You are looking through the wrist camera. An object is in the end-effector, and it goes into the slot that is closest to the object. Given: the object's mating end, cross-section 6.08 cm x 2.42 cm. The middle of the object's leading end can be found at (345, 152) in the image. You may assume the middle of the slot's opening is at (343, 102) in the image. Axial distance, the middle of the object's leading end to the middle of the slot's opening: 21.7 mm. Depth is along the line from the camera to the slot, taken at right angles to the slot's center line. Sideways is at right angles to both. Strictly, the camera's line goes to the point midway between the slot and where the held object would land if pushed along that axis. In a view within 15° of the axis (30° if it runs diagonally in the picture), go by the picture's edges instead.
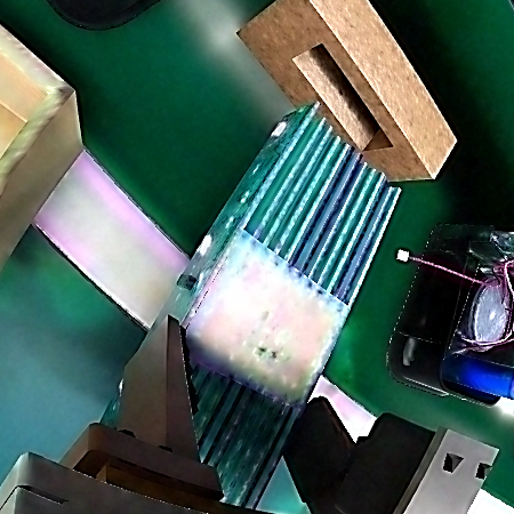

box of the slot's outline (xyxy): [291, 43, 395, 151]
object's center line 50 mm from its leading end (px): (297, 244)
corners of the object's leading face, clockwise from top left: (285, 113), (318, 99), (403, 189), (367, 194)
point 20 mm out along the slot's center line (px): (320, 127)
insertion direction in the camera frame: [0.55, -0.71, 0.44]
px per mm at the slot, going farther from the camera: 1.2
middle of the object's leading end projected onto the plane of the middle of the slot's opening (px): (369, 122)
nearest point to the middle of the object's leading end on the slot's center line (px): (318, 130)
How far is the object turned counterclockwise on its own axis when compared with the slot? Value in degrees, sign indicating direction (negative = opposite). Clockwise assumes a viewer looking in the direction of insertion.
1
